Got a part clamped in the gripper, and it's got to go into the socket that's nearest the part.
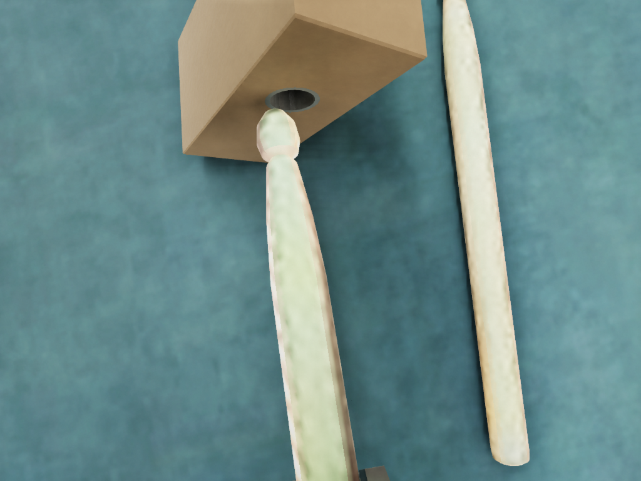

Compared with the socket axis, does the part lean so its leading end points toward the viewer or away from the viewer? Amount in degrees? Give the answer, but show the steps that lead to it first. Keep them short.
If it were straight, the part would be seen about 66° from end-on
It's seen about 56° from end-on
Its rear end leans 66 - 56 = 10° toward the viewer, so its leading end points away from the viewer
So: Away, 10°
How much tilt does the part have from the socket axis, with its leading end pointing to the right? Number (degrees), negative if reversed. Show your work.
Leading end at (273, 110)
50 mm back along its center line: (295, 257)
If it were straight, that would be at (284, 263)
The difference has a component of 11.9 px to the right
At about 3.31 px/mm, that's 11.9 / 3.31 = 3.6 mm
Its rear end leans asin(3.6 / 50) = 4° that way, so its leading end points to the left
So: -4
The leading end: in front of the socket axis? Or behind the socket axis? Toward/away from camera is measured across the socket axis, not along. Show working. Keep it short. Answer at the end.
Leading end at (273, 110), socket at (292, 100)
Gap along the axis ≈ 4.5 mm
Pushed straight in, it lands at (272, 97)
Its miss has a component of 4.4 px toward the viewer
Scale that way ≈ 1.37 px/mm
Offset = 4.4 / 1.37 = 3.2 mm
So: In front
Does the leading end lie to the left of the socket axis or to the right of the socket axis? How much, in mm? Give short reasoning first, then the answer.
Leading end at (273, 110), socket at (292, 100)
Gap along the axis ≈ 4.5 mm
Pushed straight in, it lands at (272, 97)
Its miss has a component of 19.3 px to the left
Scale that way ≈ 3.02 px/mm
Offset = 19.3 / 3.02 = 6.4 mm
So: Left, 6.4 mm
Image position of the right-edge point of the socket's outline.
(315, 99)
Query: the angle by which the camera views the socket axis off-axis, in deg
65°
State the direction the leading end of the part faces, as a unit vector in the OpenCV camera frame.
[-0.16, -0.95, 0.27]
